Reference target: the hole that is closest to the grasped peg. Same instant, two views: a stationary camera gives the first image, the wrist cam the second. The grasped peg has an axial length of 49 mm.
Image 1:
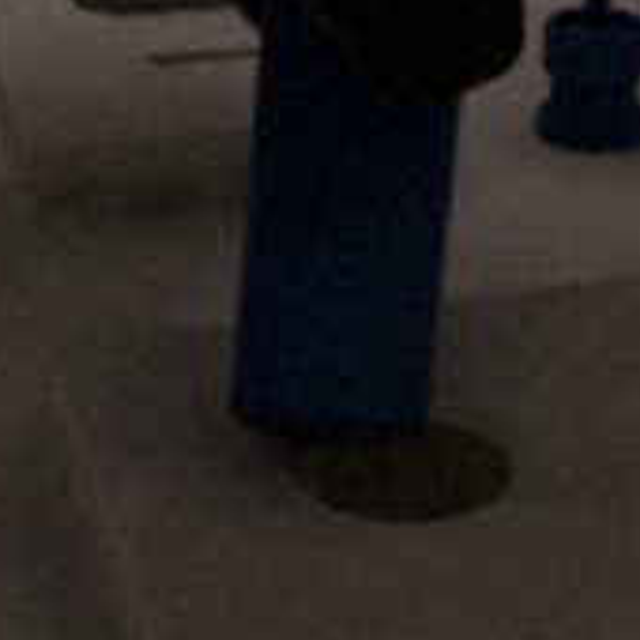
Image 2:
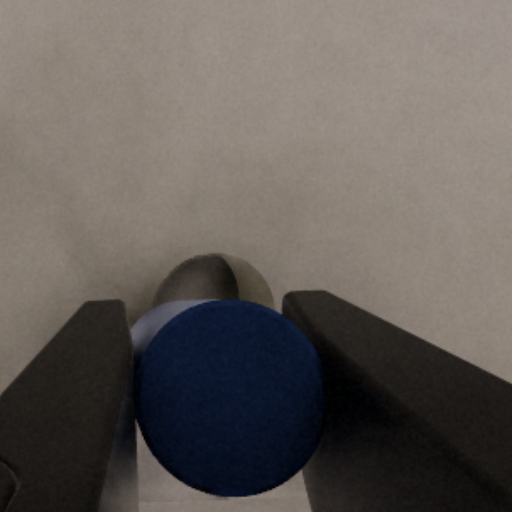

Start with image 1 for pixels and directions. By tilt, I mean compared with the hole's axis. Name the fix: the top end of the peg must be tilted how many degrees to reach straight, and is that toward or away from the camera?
15 degrees toward the camera
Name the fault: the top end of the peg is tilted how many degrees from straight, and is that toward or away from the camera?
15 degrees away from the camera
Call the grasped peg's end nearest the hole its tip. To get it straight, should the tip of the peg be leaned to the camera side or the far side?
Lean it 15° to the far side.
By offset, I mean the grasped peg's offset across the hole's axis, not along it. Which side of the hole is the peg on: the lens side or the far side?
the far side
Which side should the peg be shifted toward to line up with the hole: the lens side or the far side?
the lens side
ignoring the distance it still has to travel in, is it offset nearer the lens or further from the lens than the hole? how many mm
further from the lens, 3.0 mm
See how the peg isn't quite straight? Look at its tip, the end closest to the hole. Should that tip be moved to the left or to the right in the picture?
Right
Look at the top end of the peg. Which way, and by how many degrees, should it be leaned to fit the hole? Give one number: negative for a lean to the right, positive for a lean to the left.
+6°
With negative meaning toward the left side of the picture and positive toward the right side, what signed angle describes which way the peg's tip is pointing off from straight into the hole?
-6°
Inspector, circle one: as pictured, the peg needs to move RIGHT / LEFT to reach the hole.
Right
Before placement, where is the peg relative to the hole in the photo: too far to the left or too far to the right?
It's too far to the left.
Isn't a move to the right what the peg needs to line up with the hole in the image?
Yes
